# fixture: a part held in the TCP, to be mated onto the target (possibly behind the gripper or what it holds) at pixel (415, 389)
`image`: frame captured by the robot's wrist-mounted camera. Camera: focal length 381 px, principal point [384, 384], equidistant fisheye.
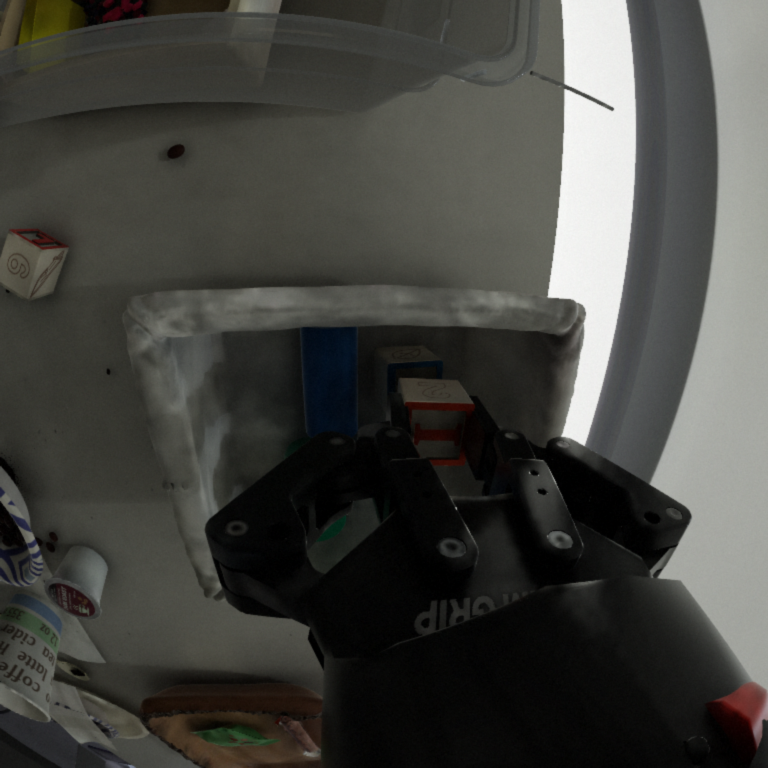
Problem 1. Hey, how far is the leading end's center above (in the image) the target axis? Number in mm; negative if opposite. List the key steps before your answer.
Leading end at [425, 407], target at [415, 389]
Gap along the axis ≈ 14.1 mm
Pushed straight on, it lands at [416, 396]
Its miss has a component of 7.6 px toward the bottom of the picture
Scale that way ≈ 1.79 px/mm
Offset = 7.6 / 1.79 = 4.2 mm
So: -4.2

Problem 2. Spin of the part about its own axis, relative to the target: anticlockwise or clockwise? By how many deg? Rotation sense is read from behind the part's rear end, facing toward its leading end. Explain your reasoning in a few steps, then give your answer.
Across its leading end, its midline runs from [396, 406] to [454, 408]
Matched to the target, that would run from [396, 408] to [455, 406]
So it's rolled about 3° clockwise
So: clockwise, 3°

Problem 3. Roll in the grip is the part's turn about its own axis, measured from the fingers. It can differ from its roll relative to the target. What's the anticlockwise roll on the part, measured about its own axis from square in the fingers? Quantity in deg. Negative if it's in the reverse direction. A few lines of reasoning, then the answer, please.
Across its leading end, its midline runs from [396, 406] to [454, 408]
Square in the fingers, that would run from [396, 406] to [454, 408]
So it's rolled about 0°
So: 0

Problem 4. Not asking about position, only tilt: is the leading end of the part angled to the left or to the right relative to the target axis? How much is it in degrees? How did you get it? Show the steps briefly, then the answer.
Leading end at [425, 407]
20 mm back along its center line: [432, 426]
If it were straight, that would be at [441, 426]
The difference has a component of 8.7 px to the left
At about 2.13 px/mm, that's 8.7 / 2.13 = 4.1 mm
Its rear end leans asin(4.1 / 20) = 12° that way, so its leading end points to the right
So: right, 12°

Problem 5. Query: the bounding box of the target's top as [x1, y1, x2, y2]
[386, 359, 443, 418]

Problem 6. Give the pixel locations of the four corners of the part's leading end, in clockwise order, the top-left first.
[398, 377], [458, 380], [451, 435], [394, 433]

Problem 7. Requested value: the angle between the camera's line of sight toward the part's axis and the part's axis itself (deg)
25°

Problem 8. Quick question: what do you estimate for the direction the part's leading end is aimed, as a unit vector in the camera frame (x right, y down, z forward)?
[-0.04, -0.35, 0.94]
